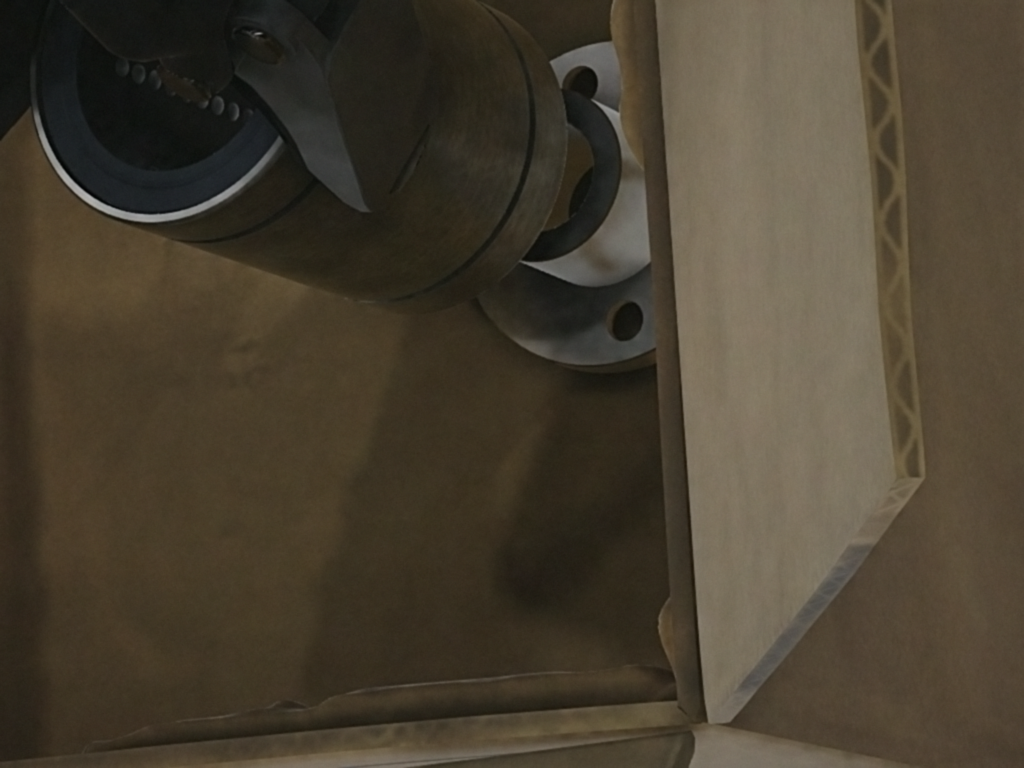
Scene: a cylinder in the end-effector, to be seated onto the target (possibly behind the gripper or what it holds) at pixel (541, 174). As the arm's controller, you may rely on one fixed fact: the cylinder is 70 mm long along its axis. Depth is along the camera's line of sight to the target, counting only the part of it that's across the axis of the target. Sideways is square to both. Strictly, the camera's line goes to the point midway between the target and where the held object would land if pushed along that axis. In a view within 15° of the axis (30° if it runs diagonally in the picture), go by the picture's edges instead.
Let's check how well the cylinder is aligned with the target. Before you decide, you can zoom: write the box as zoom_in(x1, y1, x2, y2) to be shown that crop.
zoom_in(180, 0, 740, 560)
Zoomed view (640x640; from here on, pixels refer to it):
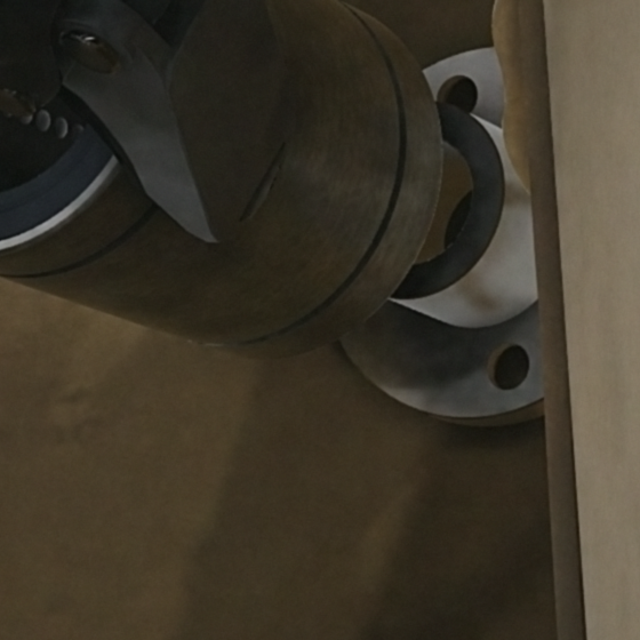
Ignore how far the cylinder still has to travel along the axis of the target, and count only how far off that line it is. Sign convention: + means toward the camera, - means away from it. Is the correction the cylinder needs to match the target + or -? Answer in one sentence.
The correction is +.
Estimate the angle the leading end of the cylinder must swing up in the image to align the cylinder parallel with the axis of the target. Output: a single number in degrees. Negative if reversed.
-1
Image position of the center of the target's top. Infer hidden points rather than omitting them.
[413, 199]
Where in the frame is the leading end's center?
[283, 179]
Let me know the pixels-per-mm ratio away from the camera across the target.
6.1
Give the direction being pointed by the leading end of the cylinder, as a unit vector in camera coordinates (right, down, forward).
[0.50, 0.16, 0.85]
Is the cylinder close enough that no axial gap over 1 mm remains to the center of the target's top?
no
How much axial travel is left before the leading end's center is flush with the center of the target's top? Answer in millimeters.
10.2 mm
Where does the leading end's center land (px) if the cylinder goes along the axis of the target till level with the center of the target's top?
[321, 195]
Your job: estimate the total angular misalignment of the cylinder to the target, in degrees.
1
